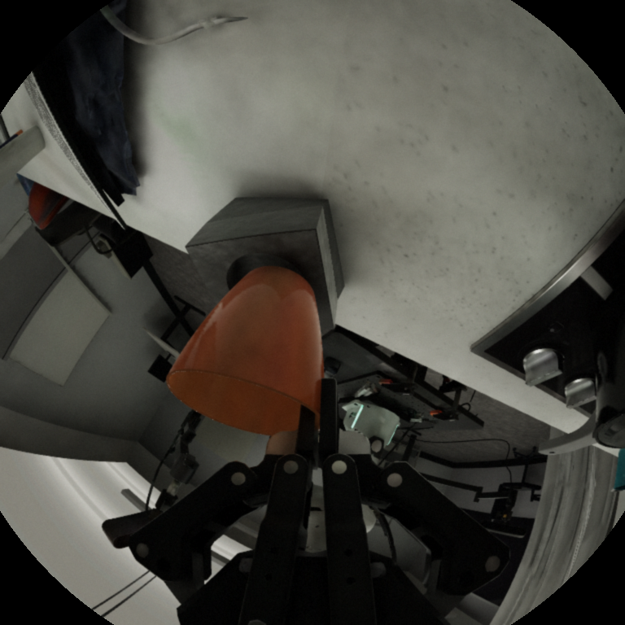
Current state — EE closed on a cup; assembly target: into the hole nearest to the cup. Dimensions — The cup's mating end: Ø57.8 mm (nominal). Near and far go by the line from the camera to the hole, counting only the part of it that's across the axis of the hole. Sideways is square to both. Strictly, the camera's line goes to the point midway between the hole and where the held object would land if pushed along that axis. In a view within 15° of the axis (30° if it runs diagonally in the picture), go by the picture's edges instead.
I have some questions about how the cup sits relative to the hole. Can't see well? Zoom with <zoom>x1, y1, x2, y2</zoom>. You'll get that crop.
<zoom>110, 190, 400, 480</zoom>
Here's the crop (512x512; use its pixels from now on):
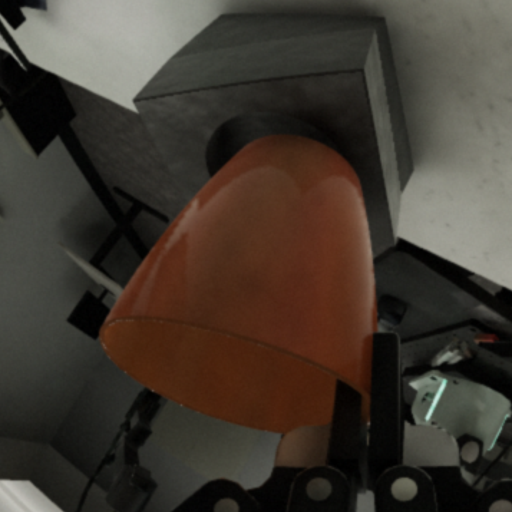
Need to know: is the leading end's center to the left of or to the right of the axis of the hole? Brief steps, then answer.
Leading end at [296, 186], hole at [276, 175]
Gap along the axis ≈ 6.9 mm
Pushed straight in, it lands at [300, 173]
Its miss has a component of 21.7 px to the right
Scale that way ≈ 2.61 px/mm
Offset = 21.7 / 2.61 = 8.3 mm
Answer: Right
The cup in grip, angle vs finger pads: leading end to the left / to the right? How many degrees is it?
6° right
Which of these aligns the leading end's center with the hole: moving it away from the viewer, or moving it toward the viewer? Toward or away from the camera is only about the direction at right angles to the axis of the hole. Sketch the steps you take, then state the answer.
Leading end at [296, 186], hole at [276, 175]
Gap along the axis ≈ 6.9 mm
Pushed straight in, it lands at [300, 173]
Its miss has a component of 10.1 px toward the viewer
Scale that way ≈ 1.84 px/mm
Offset = 10.1 / 1.84 = 5.5 mm
Answer: Away
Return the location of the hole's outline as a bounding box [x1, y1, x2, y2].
[206, 112, 351, 226]
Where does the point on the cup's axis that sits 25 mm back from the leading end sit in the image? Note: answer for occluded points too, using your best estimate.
[278, 238]
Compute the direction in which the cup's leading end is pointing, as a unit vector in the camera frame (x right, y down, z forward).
[0.14, -0.73, 0.67]
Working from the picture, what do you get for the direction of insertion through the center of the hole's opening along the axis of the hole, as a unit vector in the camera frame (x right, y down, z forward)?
[0.14, -0.73, 0.67]
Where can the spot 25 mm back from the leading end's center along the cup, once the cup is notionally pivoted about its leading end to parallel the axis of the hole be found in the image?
[278, 237]
